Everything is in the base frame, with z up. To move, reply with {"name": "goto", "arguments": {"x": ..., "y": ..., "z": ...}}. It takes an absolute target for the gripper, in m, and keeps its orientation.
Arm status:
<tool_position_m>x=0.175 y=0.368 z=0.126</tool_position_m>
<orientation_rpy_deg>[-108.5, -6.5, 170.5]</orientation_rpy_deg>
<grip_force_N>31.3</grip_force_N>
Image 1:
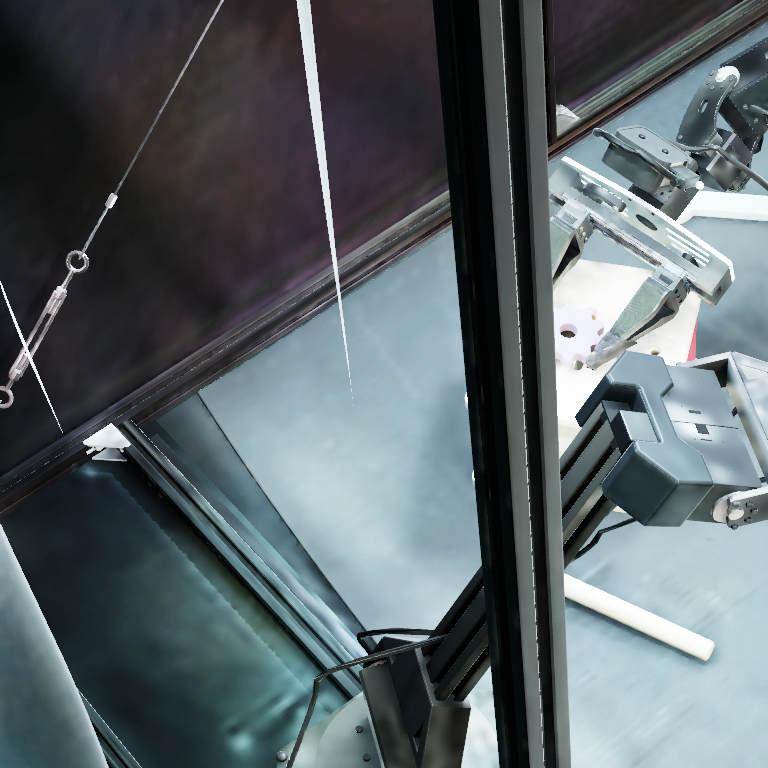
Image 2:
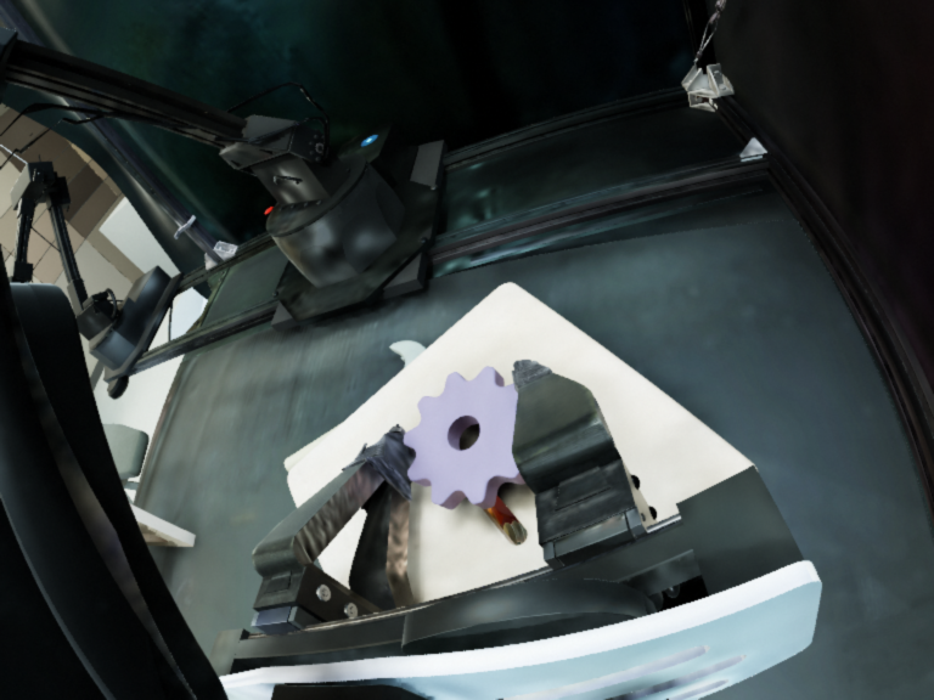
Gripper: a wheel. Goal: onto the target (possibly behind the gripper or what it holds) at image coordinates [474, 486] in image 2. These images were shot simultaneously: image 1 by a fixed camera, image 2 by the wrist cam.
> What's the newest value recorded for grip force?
31.3 N

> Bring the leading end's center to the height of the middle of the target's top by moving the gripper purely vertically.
{"name": "goto", "arguments": {"x": 0.175, "y": 0.368, "z": 0.116}}

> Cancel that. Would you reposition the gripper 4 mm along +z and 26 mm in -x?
{"name": "goto", "arguments": {"x": 0.149, "y": 0.368, "z": 0.130}}
